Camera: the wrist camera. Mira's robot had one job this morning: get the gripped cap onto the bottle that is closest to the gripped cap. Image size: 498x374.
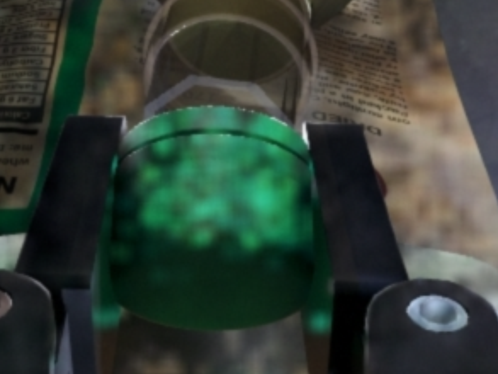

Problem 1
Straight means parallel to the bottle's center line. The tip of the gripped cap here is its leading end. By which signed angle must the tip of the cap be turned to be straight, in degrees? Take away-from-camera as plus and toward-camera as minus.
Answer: +17°
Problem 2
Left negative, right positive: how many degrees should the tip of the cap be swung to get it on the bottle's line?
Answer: 7°
